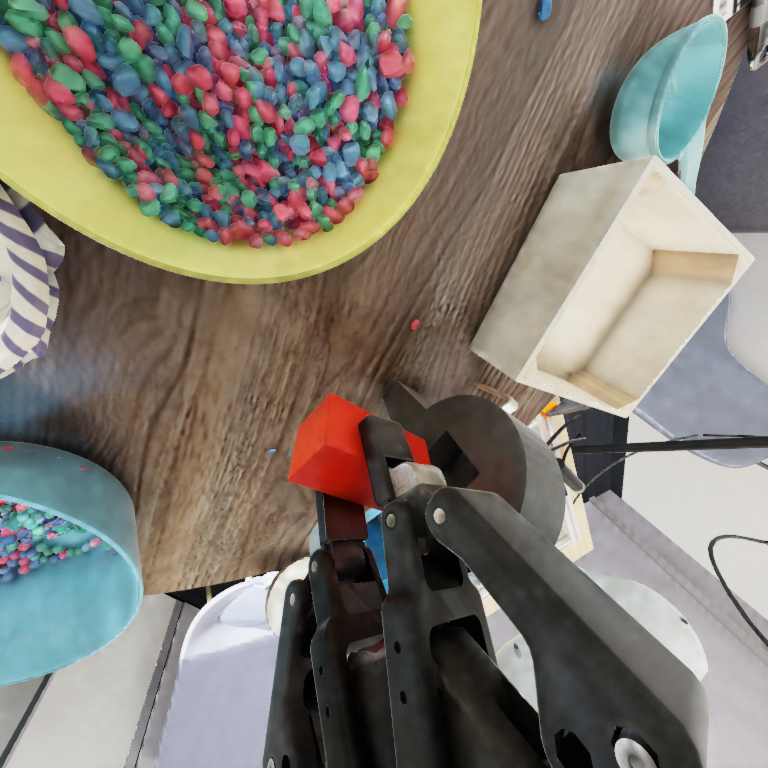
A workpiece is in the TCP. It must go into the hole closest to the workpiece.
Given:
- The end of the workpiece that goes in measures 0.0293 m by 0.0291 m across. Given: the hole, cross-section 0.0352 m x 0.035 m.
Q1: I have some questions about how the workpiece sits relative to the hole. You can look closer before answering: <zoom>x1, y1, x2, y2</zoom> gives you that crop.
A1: <zoom>270, 340, 550, 620</zoom>
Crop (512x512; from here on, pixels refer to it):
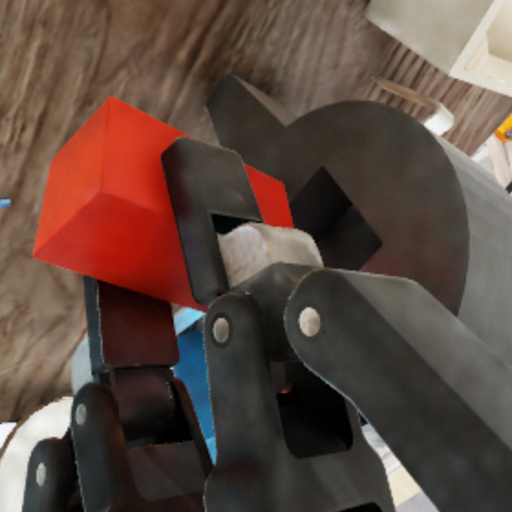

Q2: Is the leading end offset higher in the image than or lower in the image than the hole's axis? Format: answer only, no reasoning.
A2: lower

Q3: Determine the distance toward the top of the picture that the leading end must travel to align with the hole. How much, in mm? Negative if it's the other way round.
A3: +8

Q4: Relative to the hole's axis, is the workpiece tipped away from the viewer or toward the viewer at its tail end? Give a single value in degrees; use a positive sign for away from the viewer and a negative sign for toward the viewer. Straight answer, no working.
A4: +1

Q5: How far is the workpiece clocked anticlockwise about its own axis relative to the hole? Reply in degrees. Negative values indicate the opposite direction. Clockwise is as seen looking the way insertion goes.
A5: -16

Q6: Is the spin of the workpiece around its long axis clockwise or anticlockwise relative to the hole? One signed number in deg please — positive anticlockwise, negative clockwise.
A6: -16

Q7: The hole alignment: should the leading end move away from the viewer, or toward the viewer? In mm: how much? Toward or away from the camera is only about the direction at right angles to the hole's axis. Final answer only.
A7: 4 mm toward
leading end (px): (258, 250)
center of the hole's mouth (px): (311, 243)
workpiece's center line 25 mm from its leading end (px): (189, 222)
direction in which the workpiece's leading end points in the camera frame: [0.77, 0.45, 0.46]
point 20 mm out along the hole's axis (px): (263, 222)

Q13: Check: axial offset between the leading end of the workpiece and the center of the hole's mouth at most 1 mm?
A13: no
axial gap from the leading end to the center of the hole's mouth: 14 mm
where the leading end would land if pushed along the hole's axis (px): (293, 264)
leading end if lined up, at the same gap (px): (277, 228)
